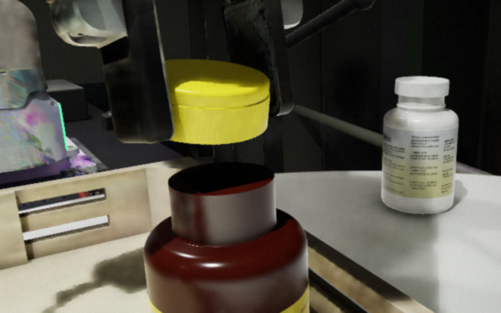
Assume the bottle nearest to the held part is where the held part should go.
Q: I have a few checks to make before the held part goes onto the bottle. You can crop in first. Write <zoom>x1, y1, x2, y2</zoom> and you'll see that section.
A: <zoom>100, 0, 360, 260</zoom>
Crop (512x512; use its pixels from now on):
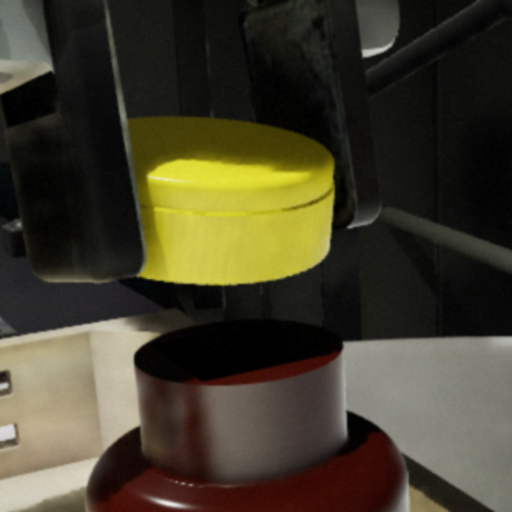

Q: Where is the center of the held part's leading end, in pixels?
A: [200, 236]

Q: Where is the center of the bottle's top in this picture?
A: [238, 349]

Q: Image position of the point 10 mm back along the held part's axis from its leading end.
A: [203, 173]

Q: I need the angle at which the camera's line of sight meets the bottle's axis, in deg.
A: 72°

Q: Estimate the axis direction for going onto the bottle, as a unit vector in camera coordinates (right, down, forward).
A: [0.05, 0.96, 0.27]

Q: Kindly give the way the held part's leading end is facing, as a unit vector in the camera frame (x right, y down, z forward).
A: [-0.08, 0.92, 0.39]

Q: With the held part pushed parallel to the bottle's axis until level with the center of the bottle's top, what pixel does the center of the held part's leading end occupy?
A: [208, 338]

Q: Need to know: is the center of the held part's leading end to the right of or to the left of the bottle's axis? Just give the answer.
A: Left

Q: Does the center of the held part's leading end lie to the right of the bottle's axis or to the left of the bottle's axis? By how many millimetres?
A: Left, 4.6 mm

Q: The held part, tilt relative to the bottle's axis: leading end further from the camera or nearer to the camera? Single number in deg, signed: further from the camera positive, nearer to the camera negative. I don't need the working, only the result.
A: 8

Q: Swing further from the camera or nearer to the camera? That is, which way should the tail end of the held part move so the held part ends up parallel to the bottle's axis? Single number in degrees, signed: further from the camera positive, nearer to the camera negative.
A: 8

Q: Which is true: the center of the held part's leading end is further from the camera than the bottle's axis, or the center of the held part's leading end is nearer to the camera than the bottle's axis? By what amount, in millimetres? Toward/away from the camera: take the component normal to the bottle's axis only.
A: Further, 6.9 mm

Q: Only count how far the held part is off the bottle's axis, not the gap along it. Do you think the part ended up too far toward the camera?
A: No

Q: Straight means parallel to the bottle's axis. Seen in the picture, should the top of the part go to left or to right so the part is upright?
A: left

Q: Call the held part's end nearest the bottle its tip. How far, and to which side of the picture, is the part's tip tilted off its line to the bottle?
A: 7° to the left
